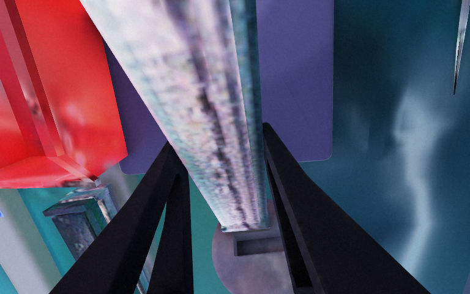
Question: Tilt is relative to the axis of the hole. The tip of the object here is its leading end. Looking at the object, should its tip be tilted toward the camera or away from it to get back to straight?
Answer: toward

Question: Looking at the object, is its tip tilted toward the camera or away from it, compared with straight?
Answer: away

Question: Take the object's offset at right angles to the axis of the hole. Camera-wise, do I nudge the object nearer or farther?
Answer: nearer

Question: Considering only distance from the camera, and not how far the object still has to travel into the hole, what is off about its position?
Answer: It is too far from the camera

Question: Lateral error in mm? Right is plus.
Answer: -5 mm

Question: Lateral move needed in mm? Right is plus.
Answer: 5 mm

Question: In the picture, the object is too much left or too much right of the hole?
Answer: Too much left

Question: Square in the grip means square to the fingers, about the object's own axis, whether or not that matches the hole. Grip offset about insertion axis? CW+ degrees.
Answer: +2°

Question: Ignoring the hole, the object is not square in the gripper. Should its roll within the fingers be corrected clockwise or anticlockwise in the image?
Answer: Anticlockwise
